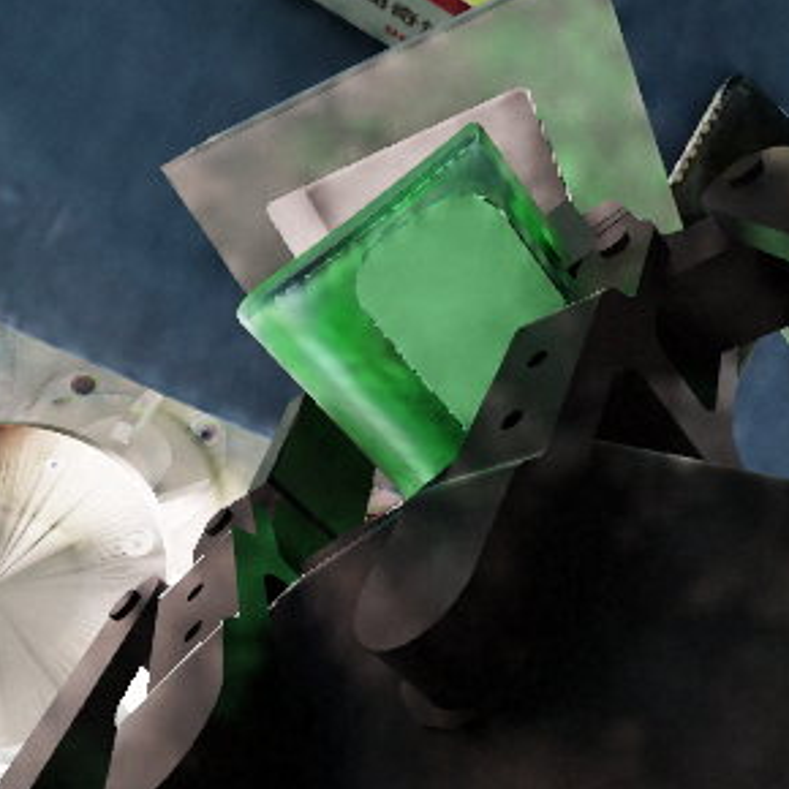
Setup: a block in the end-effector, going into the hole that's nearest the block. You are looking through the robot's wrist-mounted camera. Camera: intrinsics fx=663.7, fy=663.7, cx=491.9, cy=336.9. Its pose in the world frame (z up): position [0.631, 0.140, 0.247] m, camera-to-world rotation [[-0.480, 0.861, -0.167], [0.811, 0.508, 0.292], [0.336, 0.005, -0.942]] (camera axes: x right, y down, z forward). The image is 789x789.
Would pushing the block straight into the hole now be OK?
No. Swing the block's rear end 7° away from the viewer, pivoting on its leading end. Roll it 12° clockwise, as seen from its rear end. Move the block 5.5 mm toward the viewer. Then guide it straight in.
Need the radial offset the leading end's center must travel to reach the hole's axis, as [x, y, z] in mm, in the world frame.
[-4.0, -2.8, 2.5]
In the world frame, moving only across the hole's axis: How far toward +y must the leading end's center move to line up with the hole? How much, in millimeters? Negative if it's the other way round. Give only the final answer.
-2.8
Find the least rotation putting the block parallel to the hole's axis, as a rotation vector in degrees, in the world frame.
[-4, 5, 3]
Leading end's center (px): (455, 325)
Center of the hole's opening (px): (458, 282)
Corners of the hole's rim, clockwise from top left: (263, 205), (525, 82), (630, 349), (406, 435)
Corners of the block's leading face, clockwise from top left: (255, 288), (476, 117), (647, 360), (439, 493)
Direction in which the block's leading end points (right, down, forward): [-0.01, -0.36, 0.93]
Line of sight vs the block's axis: 20°
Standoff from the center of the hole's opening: 12.5 mm
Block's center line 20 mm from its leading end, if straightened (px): (453, 369)
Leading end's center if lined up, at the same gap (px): (457, 303)
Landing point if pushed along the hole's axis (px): (456, 302)
